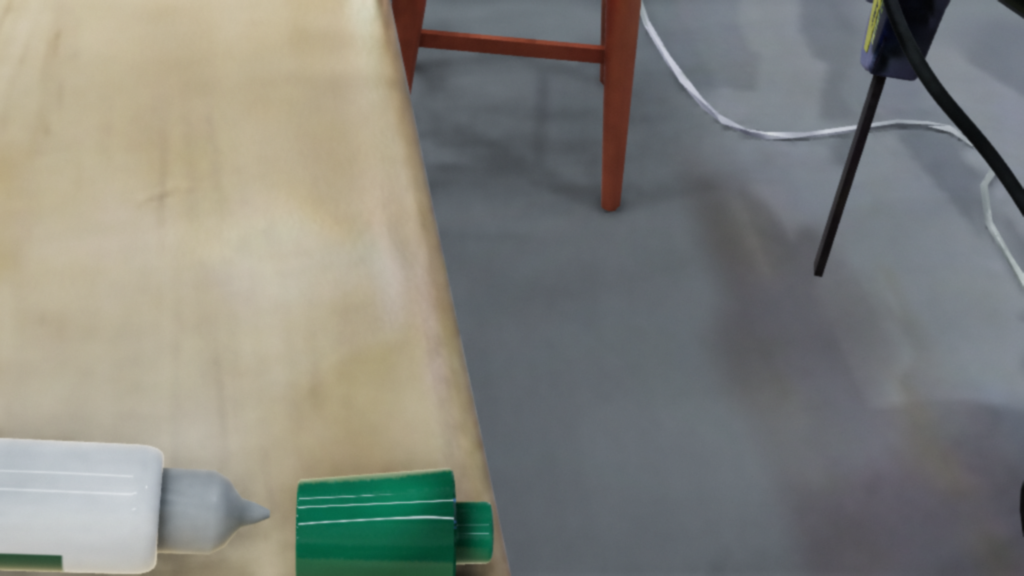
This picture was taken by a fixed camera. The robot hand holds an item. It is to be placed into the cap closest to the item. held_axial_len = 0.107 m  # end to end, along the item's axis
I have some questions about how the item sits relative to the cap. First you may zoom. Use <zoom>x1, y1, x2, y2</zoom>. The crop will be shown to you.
<zoom>0, 76, 500, 576</zoom>
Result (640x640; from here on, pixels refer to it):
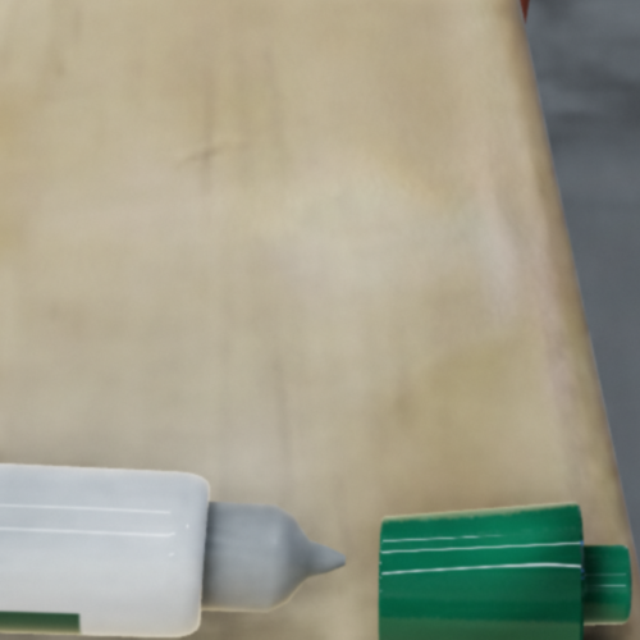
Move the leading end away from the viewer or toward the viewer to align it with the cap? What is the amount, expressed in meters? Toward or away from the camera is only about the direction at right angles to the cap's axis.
Unclear from this view: probably between 0.012 m toward and 0.006 m away. I'd look again from closer, or from another side.
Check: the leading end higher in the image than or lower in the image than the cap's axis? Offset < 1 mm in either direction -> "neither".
higher
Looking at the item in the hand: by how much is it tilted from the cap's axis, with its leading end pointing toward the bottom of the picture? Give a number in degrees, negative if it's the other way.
2.4
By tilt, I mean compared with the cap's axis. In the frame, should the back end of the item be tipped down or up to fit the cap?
down
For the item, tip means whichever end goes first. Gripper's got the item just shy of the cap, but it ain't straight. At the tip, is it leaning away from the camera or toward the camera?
Away
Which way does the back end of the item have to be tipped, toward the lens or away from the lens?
Away from the lens
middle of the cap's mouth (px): (380, 585)
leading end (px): (345, 560)
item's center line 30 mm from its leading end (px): (60, 549)
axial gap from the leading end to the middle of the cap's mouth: 0.004 m
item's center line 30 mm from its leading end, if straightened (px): (63, 562)
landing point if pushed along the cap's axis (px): (380, 560)
